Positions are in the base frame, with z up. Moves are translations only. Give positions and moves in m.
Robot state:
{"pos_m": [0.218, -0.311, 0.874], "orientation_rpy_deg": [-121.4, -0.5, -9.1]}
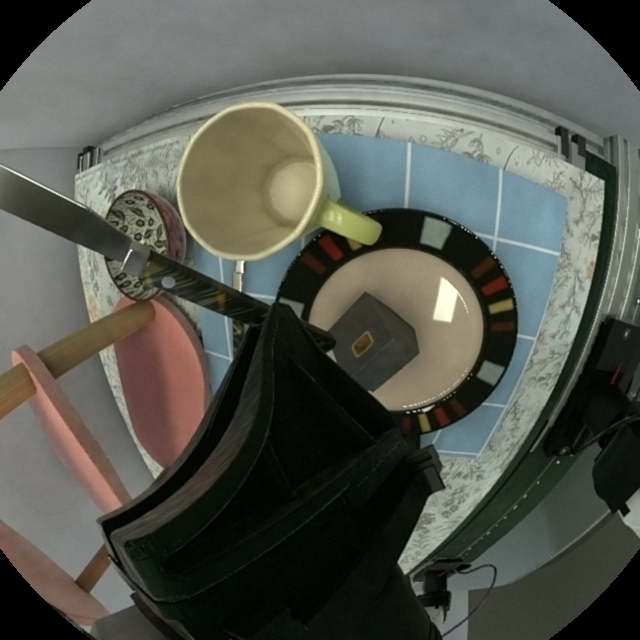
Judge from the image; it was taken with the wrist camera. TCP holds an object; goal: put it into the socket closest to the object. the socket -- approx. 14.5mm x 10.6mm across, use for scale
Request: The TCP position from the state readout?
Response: [0.218, -0.311, 0.874]
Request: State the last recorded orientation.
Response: [-121.4, -0.5, -9.1]
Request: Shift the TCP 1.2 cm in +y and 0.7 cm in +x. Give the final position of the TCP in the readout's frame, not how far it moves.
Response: [0.225, -0.299, 0.874]
